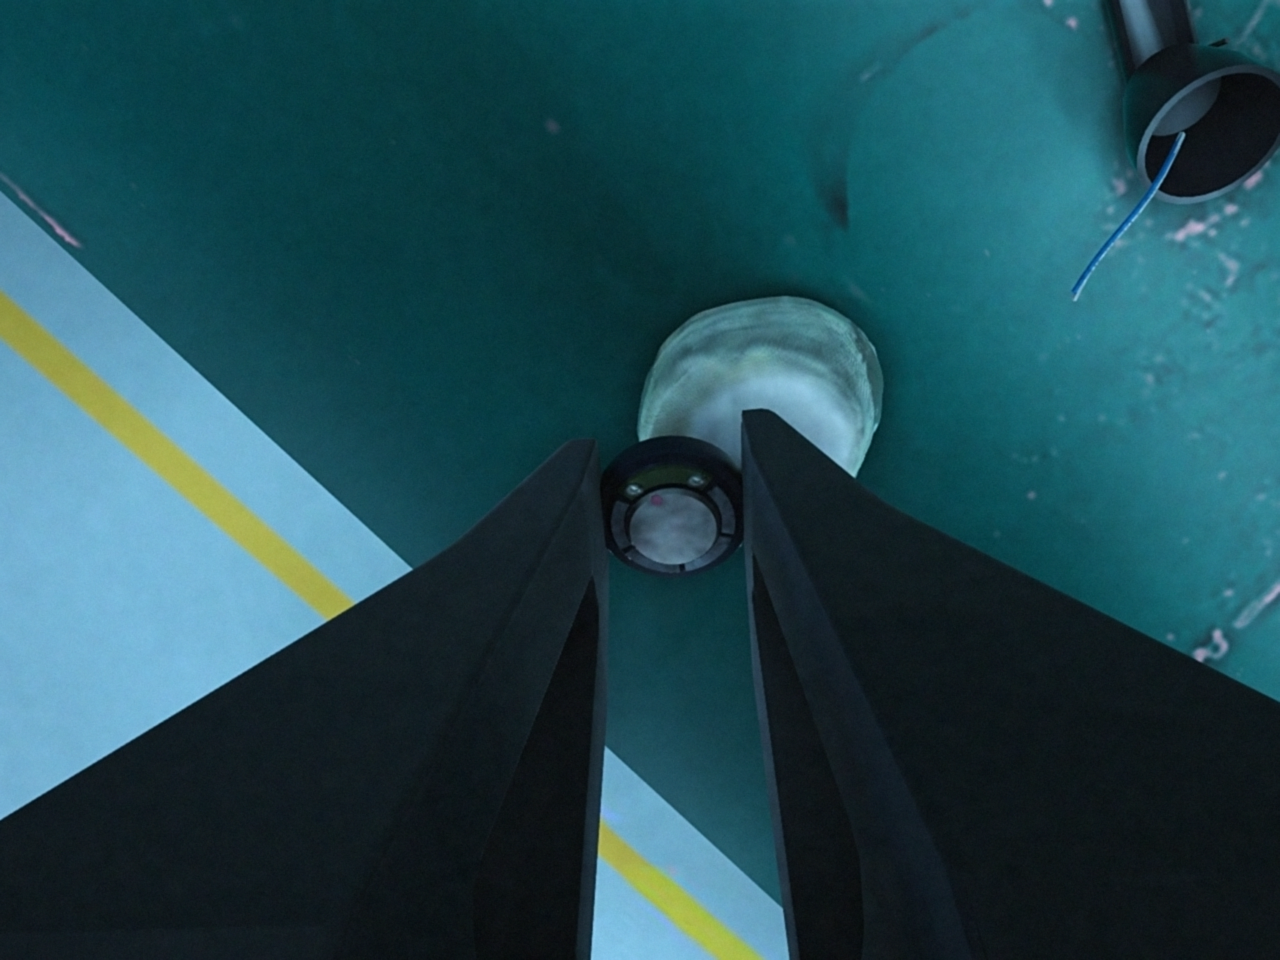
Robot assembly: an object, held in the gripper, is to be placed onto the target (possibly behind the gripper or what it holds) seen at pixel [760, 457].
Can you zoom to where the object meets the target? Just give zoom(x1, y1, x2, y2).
zoom(260, 220, 950, 910)
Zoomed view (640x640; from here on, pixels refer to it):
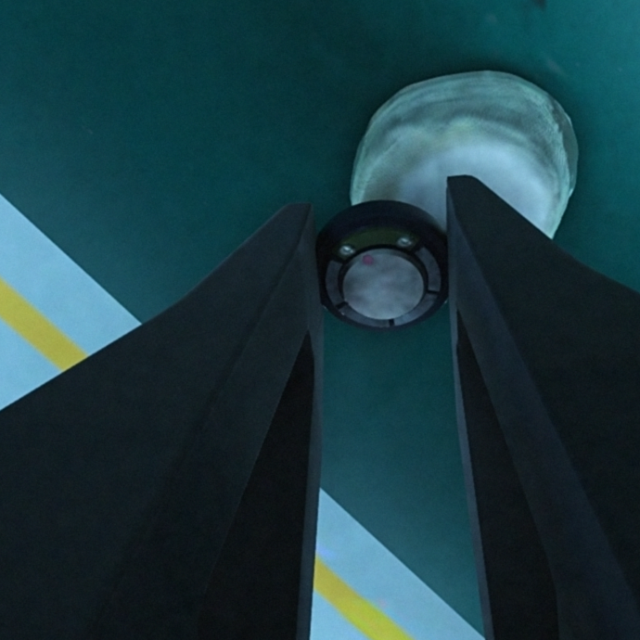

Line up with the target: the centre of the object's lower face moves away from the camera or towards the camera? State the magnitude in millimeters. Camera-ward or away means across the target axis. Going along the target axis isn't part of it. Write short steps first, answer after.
Leading end at [382, 260], target at [464, 220]
Gap along the axis ≈ 3.2 mm
Pushed straight on, it lands at [382, 246]
Its miss has a component of 20.5 px away from the camera
Scale that way ≈ 7.71 px/mm
Offset = 20.5 / 7.71 = 2.7 mm
Answer: Towards, 2.7 mm

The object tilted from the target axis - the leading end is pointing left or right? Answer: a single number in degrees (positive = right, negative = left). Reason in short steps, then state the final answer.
Leading end at [382, 260]
10 mm back along its center line: [383, 316]
If it were straight, that would be at [382, 311]
The difference has a component of 0.4 px right
At about 9.75 px/mm, that's 0.4 / 9.75 = 0.0 mm
Its tail end leans asin(0.0 / 10) = 0° that way
Answer: 0

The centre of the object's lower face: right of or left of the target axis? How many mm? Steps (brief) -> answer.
Leading end at [382, 260], target at [464, 220]
Gap along the axis ≈ 3.2 mm
Pushed straight on, it lands at [382, 246]
Its miss has a component of 82.5 px left
Scale that way ≈ 8.92 px/mm
Offset = 82.5 / 8.92 = 9.2 mm
Answer: Left, 9.2 mm

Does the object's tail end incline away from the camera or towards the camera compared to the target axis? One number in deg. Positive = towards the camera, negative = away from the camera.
-3

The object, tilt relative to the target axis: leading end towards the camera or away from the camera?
Towards
